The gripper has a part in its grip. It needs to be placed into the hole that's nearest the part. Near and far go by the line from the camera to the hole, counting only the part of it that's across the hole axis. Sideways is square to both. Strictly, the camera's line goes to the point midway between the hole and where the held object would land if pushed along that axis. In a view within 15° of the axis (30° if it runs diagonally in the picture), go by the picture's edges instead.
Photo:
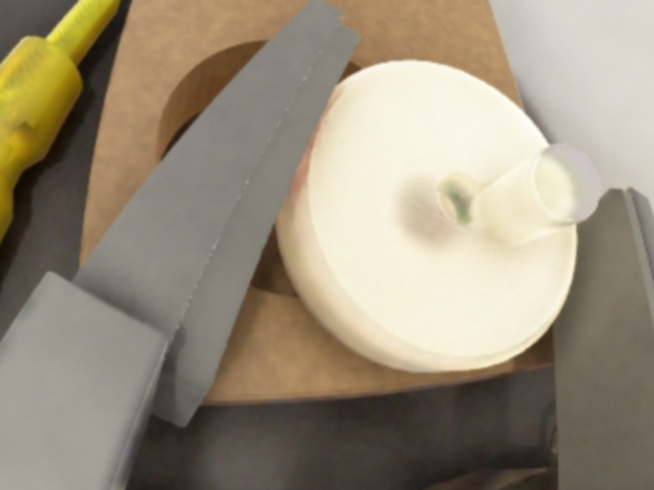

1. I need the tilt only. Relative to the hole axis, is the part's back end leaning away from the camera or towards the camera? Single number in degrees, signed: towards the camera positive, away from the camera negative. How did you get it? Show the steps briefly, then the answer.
Bottom at (416, 226)
20 mm back along its center line: (498, 174)
If it were straight, that would be at (499, 159)
The difference has a component of 11.6 px towards the camera
At about 6.29 px/mm, that's 11.6 / 6.29 = 1.8 mm
Its back end leans asin(1.8 / 20) = 5° that way, so its bottom points away from the camera
=> 5
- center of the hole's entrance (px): (303, 153)
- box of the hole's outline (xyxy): [155, 40, 431, 298]
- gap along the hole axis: 3.3 mm
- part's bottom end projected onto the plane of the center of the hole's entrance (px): (406, 234)
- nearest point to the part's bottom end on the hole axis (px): (309, 141)
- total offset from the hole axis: 19.2 mm
